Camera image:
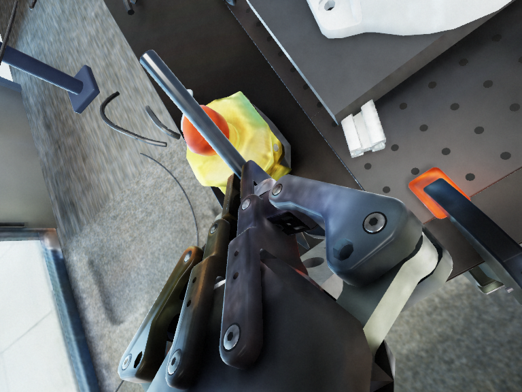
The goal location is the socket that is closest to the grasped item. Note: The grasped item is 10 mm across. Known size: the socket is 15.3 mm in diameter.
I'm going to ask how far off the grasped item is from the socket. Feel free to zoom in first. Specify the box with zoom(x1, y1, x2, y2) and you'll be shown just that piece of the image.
zoom(270, 210, 370, 310)
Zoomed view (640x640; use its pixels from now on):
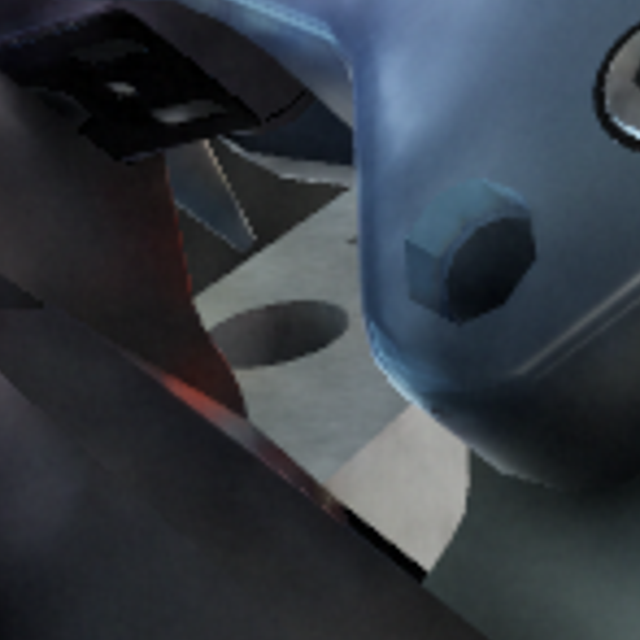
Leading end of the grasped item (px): (248, 244)
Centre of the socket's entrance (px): (272, 333)
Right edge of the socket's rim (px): (349, 315)
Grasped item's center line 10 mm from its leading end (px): (185, 170)
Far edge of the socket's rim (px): (264, 305)
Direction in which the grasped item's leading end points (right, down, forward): [0.64, 0.75, 0.16]
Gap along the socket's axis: 9.2 mm
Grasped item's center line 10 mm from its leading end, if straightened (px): (221, 148)
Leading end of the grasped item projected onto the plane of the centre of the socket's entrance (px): (271, 332)

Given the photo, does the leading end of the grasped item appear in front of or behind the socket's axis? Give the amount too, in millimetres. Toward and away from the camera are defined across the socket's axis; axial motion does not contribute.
0.3 mm behind

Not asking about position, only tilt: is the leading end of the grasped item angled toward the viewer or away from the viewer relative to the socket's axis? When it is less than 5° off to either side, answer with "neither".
Away
